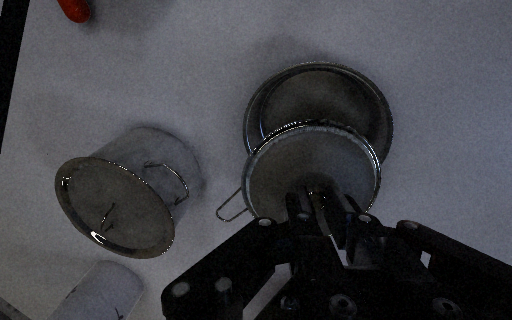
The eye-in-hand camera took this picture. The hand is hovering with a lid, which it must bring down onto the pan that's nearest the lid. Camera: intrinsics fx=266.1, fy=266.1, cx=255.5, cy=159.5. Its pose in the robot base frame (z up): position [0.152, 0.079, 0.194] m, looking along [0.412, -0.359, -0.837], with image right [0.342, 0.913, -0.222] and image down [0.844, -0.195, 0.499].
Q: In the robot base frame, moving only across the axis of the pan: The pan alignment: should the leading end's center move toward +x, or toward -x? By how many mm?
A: 29 mm -x
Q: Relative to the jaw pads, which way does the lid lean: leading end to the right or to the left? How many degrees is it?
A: 0 degrees
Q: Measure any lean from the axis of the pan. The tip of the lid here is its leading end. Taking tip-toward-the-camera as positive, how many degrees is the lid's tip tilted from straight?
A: -5 degrees
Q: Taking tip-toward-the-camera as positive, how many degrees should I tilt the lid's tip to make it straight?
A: 5 degrees
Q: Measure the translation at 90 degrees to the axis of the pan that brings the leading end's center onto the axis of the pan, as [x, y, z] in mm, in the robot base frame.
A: [-28.6, 8.8, 0.0]
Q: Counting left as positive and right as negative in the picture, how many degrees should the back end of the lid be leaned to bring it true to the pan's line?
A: 11°
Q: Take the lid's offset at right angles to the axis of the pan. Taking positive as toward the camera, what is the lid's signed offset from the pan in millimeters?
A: -30 mm
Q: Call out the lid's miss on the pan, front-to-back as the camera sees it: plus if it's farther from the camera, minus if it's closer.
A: +30 mm
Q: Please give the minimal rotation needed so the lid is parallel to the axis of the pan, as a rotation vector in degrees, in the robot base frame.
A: [13, 1, 0]
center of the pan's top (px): (312, 138)
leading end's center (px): (309, 185)
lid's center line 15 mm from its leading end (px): (313, 197)
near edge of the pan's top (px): (320, 60)
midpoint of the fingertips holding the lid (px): (313, 199)
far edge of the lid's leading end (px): (305, 239)
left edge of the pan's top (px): (241, 132)
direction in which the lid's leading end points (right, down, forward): [0.02, -0.43, 0.90]
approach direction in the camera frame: [0.22, -0.50, 0.84]
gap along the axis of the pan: 13 mm
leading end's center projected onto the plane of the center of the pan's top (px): (310, 175)
